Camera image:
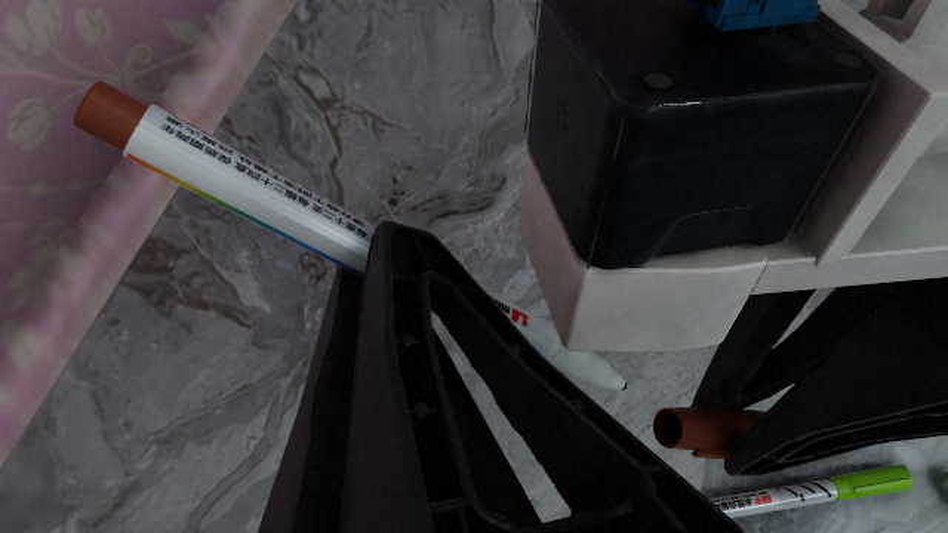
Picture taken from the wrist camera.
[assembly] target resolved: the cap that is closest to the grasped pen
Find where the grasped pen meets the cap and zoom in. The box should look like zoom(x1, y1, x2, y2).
zoom(550, 270, 780, 500)
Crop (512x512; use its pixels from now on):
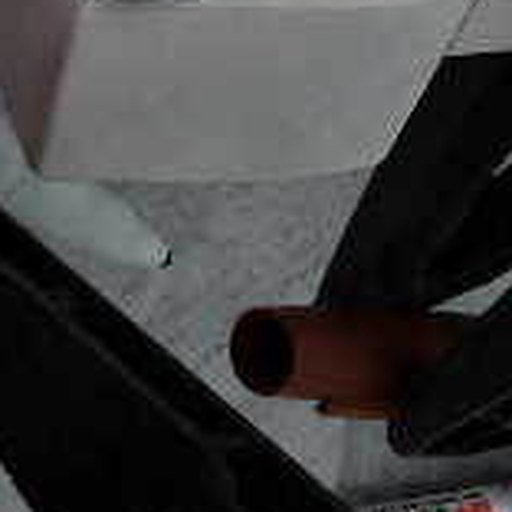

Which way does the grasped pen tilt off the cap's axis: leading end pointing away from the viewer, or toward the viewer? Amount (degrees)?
away, 7 degrees

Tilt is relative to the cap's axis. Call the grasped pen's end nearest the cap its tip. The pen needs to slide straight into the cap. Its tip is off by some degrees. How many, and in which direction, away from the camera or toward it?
7 degrees, away from the camera.

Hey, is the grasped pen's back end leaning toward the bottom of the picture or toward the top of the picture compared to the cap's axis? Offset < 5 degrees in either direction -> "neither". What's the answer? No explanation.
up

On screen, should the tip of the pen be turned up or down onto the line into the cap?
up

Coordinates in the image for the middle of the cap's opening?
[260, 351]

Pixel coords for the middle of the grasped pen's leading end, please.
[168, 261]

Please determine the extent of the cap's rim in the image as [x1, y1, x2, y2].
[232, 311, 290, 391]

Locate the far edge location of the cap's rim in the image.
[232, 348]

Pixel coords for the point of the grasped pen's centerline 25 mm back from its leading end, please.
[20, 183]

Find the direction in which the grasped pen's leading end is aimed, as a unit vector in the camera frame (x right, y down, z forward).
[0.77, 0.44, 0.47]

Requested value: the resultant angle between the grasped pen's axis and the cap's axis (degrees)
18 degrees
